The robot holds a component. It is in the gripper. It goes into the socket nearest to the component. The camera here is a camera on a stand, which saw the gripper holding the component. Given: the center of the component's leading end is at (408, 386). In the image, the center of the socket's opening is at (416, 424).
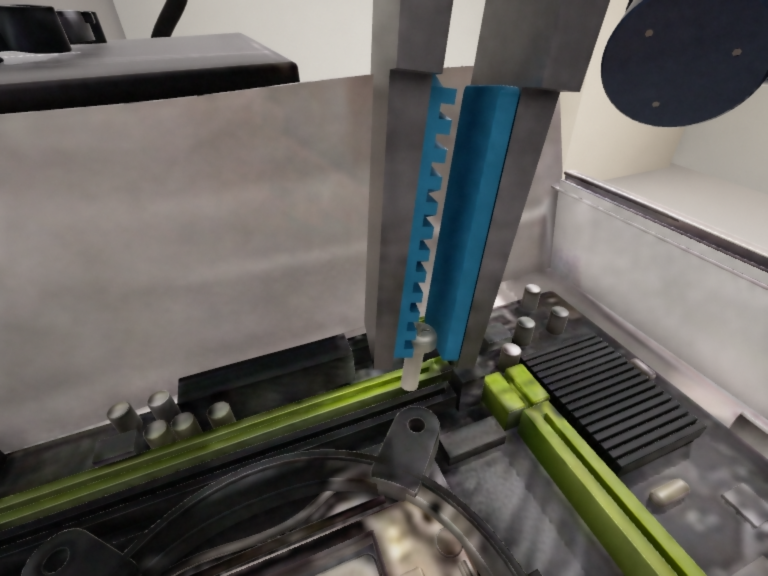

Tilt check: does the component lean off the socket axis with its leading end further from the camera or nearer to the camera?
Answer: Nearer
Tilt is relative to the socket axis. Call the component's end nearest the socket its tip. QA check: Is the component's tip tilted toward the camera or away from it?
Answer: The tip is tilted 10° toward the camera.
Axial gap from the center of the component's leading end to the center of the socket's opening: 17.2 mm
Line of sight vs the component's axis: 50°
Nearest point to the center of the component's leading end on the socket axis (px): (418, 380)
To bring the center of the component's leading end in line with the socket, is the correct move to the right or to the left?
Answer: Right
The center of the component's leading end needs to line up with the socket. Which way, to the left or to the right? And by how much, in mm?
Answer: Right, 2.1 mm
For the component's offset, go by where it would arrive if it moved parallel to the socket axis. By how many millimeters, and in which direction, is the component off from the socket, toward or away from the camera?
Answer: 1.9 mm toward the camera
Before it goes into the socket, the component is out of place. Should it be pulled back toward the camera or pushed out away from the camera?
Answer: Pushed out
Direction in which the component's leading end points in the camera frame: [-0.11, 0.89, 0.45]
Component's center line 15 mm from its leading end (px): (418, 330)
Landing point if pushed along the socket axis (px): (408, 431)
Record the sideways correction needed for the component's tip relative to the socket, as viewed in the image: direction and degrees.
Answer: Right, 7°
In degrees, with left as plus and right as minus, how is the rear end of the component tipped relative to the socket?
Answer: -7°
